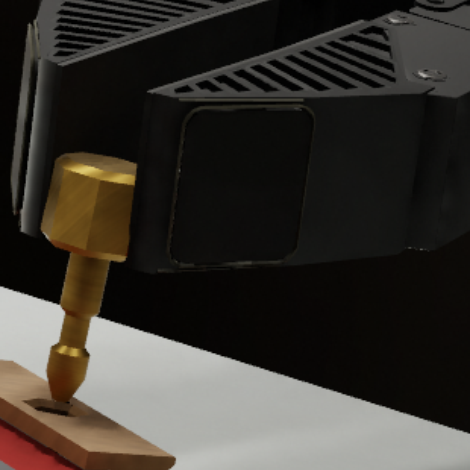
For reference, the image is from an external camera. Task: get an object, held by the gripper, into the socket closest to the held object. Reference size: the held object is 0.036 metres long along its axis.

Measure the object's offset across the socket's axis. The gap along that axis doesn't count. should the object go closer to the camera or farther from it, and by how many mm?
farther from the camera, 4.8 mm

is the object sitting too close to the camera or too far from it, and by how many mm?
too close to the camera, 4.8 mm
